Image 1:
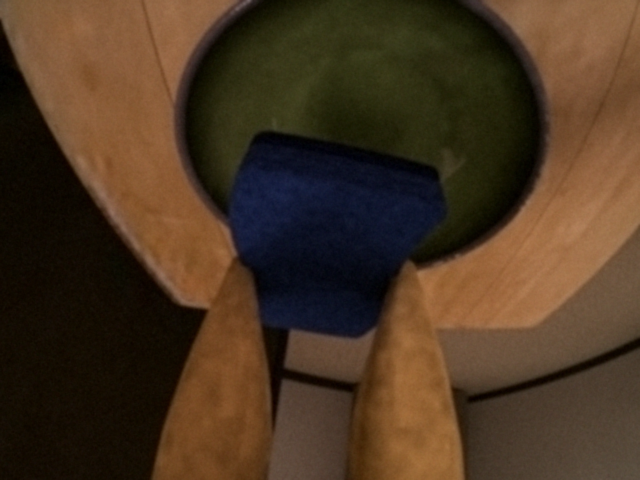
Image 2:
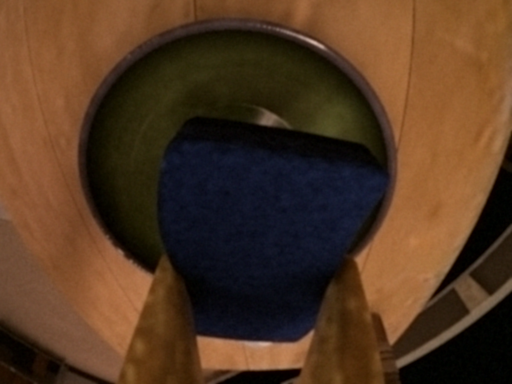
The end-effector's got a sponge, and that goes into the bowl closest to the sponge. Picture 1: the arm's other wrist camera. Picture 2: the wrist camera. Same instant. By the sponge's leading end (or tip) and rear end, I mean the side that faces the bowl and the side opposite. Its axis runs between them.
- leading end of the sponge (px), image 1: [324, 244]
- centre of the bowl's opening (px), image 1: [361, 174]
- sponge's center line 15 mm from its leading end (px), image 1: [321, 272]
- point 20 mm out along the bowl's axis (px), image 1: [360, 201]
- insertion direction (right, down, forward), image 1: [0.11, -0.79, 0.60]
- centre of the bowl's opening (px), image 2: [231, 207]
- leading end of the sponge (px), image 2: [257, 247]
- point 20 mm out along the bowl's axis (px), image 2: [228, 229]
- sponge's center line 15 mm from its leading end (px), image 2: [257, 273]
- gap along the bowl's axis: 41.8 mm
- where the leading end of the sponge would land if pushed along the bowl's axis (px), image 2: [257, 195]
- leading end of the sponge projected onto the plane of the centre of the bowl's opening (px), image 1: [331, 183]

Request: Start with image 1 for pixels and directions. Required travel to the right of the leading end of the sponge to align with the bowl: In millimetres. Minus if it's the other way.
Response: 15.7

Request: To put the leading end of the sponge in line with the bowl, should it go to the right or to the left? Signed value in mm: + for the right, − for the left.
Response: 15.7

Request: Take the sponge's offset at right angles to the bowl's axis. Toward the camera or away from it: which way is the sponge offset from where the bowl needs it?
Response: Away

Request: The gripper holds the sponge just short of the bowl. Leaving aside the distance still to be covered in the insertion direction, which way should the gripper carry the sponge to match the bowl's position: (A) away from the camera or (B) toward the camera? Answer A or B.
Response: B

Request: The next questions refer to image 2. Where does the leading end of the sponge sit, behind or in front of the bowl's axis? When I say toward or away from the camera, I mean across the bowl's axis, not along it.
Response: in front

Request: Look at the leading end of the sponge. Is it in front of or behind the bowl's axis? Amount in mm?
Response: 9.7 mm in front
